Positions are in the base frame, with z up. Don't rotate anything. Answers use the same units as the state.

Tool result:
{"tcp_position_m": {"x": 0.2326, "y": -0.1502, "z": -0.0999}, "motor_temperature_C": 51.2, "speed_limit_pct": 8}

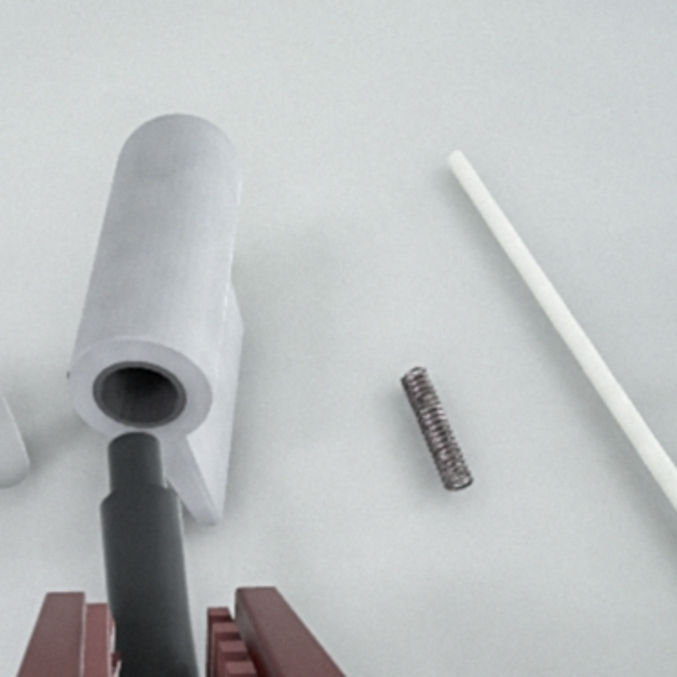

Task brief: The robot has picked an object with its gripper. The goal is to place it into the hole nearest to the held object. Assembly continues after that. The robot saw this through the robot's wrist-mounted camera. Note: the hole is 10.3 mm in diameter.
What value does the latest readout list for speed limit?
8%

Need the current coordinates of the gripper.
{"x": 0.2326, "y": -0.1502, "z": -0.0999}
